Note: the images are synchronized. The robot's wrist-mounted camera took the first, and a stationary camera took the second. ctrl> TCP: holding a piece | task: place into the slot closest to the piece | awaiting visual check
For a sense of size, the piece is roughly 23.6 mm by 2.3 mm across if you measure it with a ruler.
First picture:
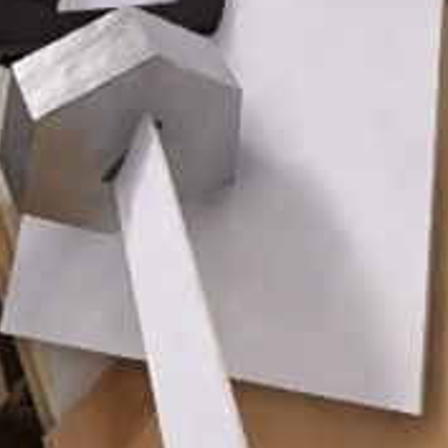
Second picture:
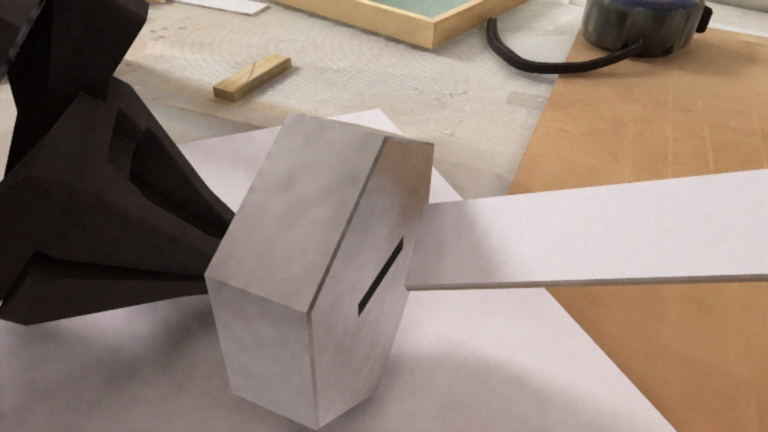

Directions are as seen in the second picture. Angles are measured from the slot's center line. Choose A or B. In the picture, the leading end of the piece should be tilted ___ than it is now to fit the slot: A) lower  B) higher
B

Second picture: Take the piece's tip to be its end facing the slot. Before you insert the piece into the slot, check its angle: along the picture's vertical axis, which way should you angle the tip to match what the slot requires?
Up

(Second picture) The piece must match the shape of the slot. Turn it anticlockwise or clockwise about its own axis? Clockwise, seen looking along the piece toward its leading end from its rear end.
Clockwise

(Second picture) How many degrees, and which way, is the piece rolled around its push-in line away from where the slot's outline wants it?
15° counterclockwise.

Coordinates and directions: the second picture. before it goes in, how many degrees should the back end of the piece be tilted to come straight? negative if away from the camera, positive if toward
-12°

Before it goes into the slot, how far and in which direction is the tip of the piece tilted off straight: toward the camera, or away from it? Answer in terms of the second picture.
12° away from the camera
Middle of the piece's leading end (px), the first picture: (133, 149)
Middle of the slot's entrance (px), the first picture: (131, 152)
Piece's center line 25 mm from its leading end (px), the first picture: (145, 202)
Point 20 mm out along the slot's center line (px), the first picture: (158, 205)
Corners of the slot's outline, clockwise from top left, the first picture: (154, 119), (164, 123), (110, 183), (99, 180)
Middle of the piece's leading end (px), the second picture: (416, 245)
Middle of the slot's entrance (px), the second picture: (382, 274)
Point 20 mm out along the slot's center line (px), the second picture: (463, 301)
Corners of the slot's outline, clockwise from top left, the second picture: (403, 235), (402, 248), (358, 317), (358, 304)
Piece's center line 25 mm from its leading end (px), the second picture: (525, 238)
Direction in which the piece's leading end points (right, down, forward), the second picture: [-0.89, 0.09, 0.45]
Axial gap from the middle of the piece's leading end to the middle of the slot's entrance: 6.1 mm
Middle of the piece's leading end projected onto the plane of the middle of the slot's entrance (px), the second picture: (392, 237)
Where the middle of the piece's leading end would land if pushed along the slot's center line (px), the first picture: (125, 134)

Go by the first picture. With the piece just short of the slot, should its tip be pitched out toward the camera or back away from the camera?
Out toward the camera

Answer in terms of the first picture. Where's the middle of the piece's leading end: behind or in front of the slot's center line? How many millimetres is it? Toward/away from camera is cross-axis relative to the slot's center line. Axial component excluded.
8.9 mm in front

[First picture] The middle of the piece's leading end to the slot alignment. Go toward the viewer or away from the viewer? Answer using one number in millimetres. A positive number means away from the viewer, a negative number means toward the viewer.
8.9
